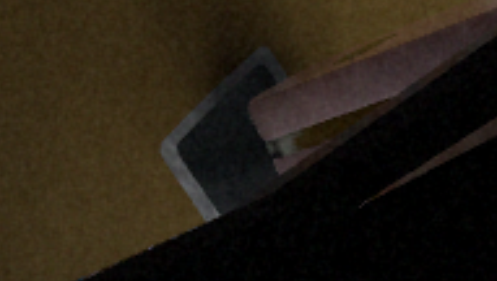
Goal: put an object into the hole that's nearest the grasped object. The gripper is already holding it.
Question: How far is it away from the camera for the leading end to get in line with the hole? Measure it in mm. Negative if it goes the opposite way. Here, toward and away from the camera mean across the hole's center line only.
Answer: -3.6
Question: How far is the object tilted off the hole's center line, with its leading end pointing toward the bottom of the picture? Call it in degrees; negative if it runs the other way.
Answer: -1
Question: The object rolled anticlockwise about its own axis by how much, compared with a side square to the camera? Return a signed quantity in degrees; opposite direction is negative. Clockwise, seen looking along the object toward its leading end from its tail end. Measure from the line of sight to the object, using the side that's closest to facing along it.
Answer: 9
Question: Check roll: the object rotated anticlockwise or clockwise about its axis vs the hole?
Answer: clockwise
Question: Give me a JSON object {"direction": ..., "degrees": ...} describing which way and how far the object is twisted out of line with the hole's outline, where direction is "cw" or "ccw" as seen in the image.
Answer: {"direction": "cw", "degrees": 12}
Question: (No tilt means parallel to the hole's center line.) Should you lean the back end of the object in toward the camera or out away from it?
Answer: away
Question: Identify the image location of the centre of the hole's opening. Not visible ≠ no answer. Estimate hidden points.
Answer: (249,145)
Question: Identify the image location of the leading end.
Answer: (296,128)
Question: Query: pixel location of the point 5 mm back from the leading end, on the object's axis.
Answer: (335,114)
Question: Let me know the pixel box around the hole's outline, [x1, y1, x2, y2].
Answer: [172, 59, 318, 238]
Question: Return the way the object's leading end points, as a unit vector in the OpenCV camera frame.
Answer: [-0.68, 0.31, 0.67]
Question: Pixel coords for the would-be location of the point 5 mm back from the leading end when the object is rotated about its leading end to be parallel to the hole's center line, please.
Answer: (341,112)
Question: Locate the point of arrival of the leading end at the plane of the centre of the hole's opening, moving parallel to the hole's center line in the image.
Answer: (280,134)
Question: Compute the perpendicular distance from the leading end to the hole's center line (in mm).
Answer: 3.6 mm
